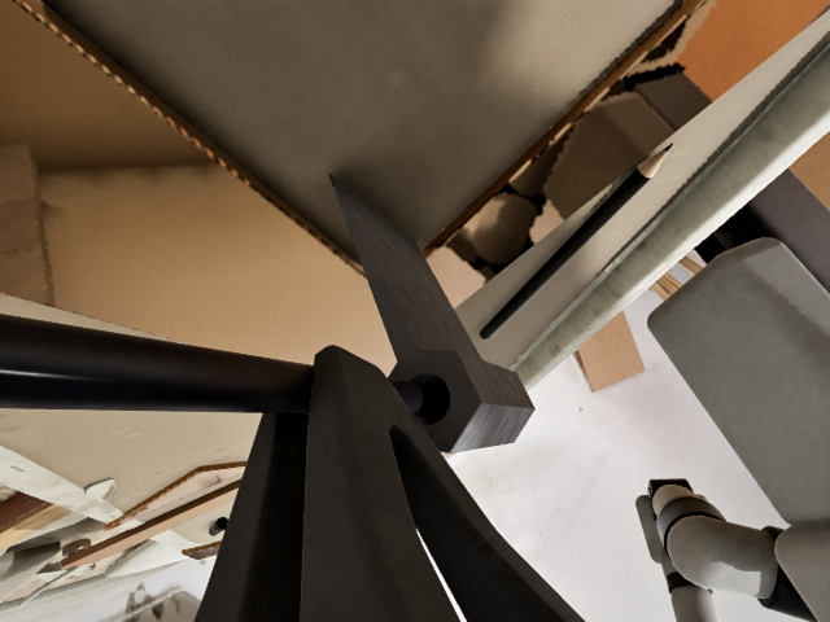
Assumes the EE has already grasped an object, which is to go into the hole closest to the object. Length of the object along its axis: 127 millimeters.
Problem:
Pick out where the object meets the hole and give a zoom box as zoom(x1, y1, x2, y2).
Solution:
zoom(360, 330, 490, 460)
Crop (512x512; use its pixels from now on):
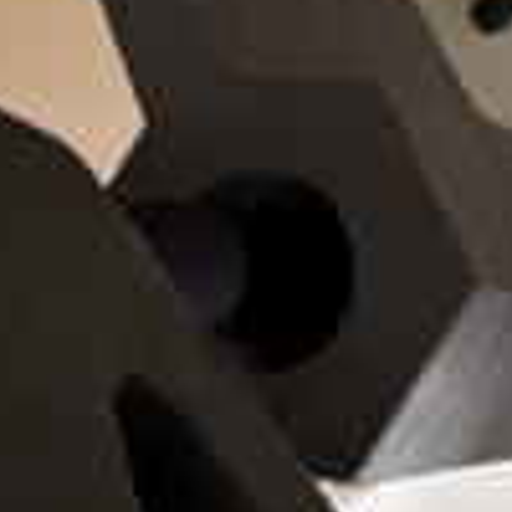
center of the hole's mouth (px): (259, 270)
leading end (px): (195, 269)
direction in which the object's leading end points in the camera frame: [0.41, 0.20, 0.89]
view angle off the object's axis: 25 deg
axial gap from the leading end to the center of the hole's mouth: 2.2 mm
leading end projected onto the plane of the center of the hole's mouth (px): (211, 271)
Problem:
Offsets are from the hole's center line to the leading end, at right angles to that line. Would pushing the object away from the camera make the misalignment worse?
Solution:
Yes
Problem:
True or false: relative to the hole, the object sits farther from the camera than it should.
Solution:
True
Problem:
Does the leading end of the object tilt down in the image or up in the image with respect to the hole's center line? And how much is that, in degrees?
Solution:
0 deg
